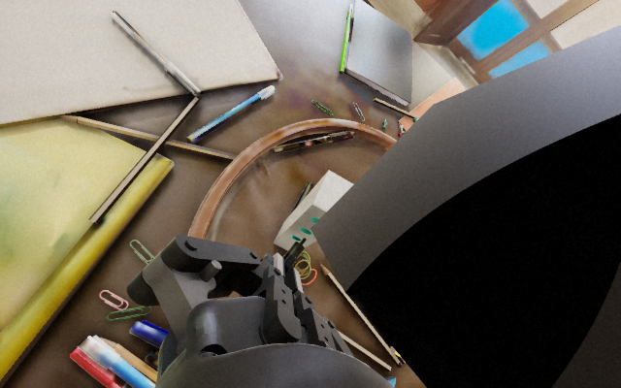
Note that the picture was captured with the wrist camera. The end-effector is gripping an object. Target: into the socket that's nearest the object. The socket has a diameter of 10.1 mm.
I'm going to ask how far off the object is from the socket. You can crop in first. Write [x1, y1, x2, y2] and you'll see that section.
[250, 210, 350, 310]
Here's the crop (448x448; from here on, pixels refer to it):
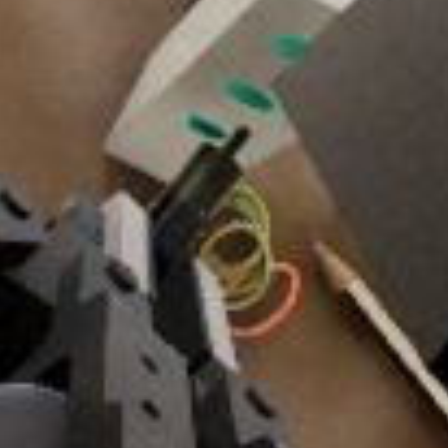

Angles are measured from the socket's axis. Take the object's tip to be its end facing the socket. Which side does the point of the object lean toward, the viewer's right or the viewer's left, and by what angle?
The viewer's right, 13°

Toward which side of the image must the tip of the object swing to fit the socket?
Left

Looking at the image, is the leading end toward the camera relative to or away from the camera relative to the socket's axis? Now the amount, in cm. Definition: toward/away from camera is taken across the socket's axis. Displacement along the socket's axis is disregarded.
Hard to tell from this view: somewhere between 0.40 cm toward and 0.70 cm away. I'd look again from closer, or from another side.

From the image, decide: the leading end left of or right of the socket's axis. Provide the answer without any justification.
right
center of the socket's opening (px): (248, 96)
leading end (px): (247, 127)
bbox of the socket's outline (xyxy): [222, 82, 273, 110]
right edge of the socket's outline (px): (273, 108)
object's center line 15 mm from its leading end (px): (196, 192)
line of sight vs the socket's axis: 71 degrees
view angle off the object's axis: 73 degrees
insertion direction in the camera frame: [0.39, -0.80, 0.45]
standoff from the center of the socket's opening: 0.60 cm
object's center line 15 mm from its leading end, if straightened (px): (213, 203)
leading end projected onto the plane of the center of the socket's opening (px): (260, 99)
